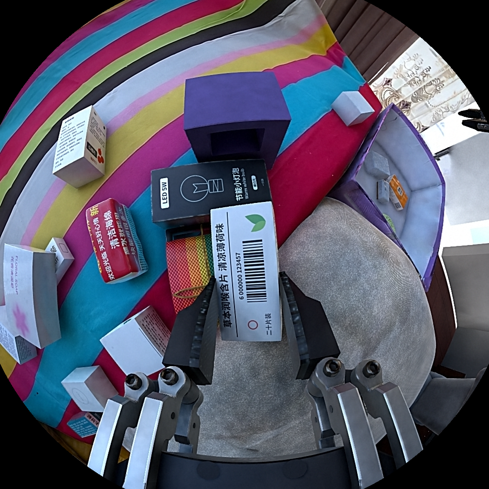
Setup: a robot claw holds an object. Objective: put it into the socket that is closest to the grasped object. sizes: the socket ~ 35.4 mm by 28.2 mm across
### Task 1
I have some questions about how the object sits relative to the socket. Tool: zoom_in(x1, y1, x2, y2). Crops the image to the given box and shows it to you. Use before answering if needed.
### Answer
zoom_in(120, 100, 410, 390)
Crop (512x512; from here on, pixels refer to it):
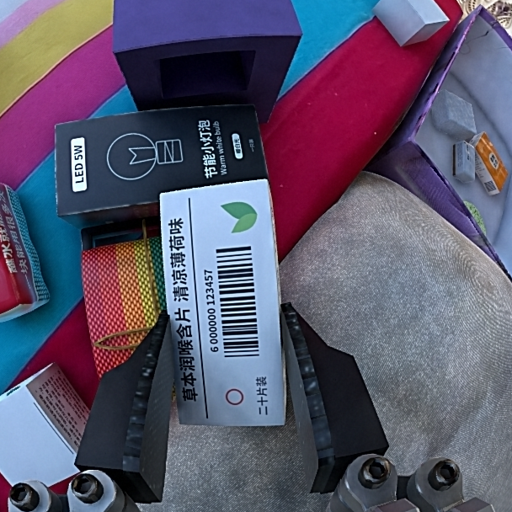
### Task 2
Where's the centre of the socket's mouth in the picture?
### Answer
(204, 75)
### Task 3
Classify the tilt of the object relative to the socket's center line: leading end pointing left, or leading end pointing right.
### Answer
Right
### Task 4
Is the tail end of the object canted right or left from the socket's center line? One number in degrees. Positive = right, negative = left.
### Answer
-3
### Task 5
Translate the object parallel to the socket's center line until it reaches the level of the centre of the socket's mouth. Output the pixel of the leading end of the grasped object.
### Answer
(203, 76)
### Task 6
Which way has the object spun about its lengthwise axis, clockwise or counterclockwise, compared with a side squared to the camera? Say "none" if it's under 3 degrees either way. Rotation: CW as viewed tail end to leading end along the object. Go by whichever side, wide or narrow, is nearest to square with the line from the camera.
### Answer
Counterclockwise
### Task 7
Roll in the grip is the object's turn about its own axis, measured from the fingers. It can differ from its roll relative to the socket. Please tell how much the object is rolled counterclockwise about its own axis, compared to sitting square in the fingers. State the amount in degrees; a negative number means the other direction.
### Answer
9
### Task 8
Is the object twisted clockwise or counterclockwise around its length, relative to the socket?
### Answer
Counterclockwise
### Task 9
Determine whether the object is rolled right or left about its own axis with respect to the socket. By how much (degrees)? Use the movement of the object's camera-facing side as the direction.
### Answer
Left, 14 degrees
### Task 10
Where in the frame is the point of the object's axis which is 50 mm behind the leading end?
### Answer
(232, 345)
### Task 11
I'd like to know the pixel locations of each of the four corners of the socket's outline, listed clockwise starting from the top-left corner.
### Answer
(152, 60), (256, 49), (247, 90), (162, 99)
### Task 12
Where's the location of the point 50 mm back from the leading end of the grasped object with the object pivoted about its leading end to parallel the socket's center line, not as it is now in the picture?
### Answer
(240, 344)
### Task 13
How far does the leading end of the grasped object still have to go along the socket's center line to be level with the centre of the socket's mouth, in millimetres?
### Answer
46.8 mm
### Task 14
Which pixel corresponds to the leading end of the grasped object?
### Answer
(220, 194)
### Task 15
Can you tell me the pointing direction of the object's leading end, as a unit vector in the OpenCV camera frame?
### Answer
[-0.08, -0.99, 0.06]
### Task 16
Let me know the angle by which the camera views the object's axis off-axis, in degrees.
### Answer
76 degrees
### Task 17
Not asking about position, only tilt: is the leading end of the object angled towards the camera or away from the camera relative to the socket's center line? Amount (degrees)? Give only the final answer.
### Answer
Away, 1 degree
